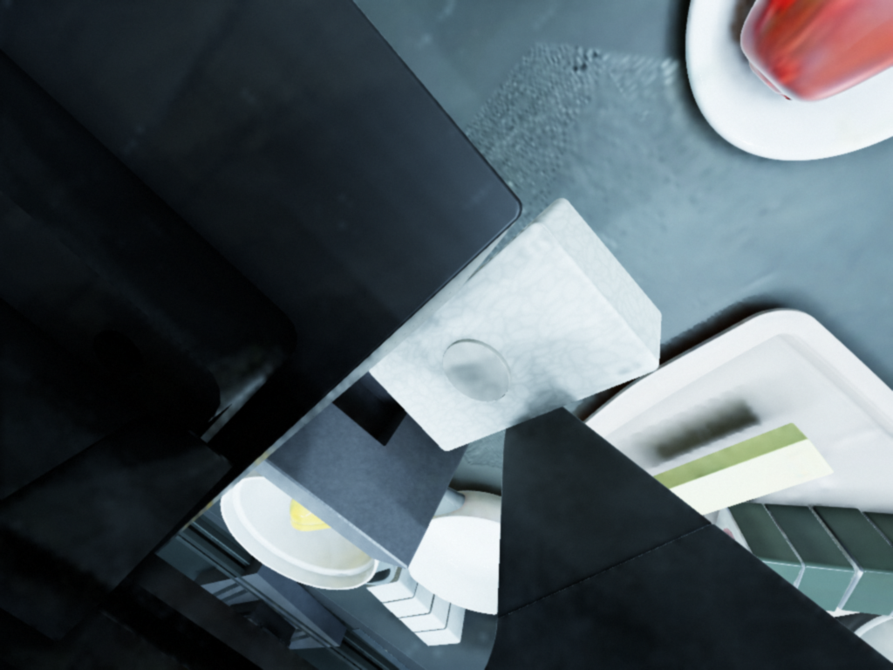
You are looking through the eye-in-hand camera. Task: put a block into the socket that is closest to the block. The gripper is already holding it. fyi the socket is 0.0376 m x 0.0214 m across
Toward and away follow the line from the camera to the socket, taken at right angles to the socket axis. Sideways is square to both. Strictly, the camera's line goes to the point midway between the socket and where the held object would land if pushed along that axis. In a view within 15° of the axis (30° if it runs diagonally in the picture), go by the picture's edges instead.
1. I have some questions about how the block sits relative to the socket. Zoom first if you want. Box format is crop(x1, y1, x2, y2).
crop(200, 150, 610, 560)
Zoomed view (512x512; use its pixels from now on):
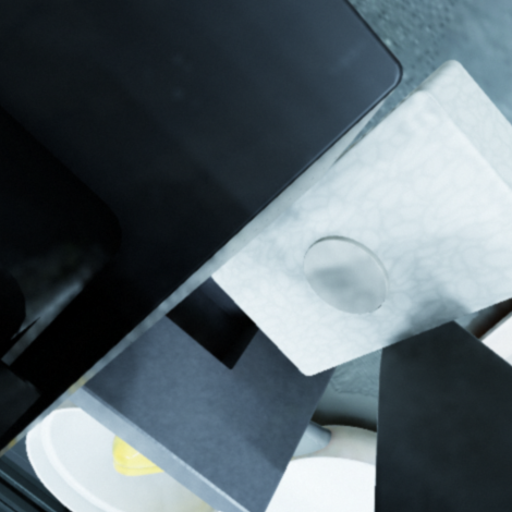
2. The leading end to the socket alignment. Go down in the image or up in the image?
up
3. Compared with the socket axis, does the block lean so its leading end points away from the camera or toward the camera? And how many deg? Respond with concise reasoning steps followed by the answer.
Leading end at (278, 302)
50 mm back along its center line: (416, 214)
If it were straight, that would be at (411, 236)
The difference has a component of 16.9 px away from the camera
At about 3.31 px/mm, that's 16.9 / 3.31 = 5.1 mm
Its tail end leans asin(5.1 / 50) = 6° that way, so its leading end points toward the camera
Answer: toward, 6 degrees
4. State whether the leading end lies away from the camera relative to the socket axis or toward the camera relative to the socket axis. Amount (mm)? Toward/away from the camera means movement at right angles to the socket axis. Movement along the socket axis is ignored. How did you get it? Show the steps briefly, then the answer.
Leading end at (278, 302), socket at (206, 306)
Gap along the axis ≈ 33.4 mm
Pushed straight in, it lands at (228, 326)
Its miss has a component of 9.7 px away from the camera
Scale that way ≈ 2.88 px/mm
Offset = 9.7 / 2.88 = 3.4 mm
Answer: away, 3.4 mm
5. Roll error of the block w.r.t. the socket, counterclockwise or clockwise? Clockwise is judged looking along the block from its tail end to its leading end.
clockwise
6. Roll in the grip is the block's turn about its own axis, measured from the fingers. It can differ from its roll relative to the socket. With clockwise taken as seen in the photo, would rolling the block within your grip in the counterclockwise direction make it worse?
No
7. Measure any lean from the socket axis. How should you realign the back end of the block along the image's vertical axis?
Tilt it down
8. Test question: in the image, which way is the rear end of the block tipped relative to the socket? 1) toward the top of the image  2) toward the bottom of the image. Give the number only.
1
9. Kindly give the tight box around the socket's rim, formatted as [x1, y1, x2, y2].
[138, 246, 265, 370]
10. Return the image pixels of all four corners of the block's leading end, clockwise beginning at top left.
(207, 274), (253, 233), (338, 325), (305, 378)
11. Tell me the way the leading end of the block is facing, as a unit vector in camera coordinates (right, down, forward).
[-0.58, 0.45, 0.68]
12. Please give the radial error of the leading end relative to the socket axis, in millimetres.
9.6 mm
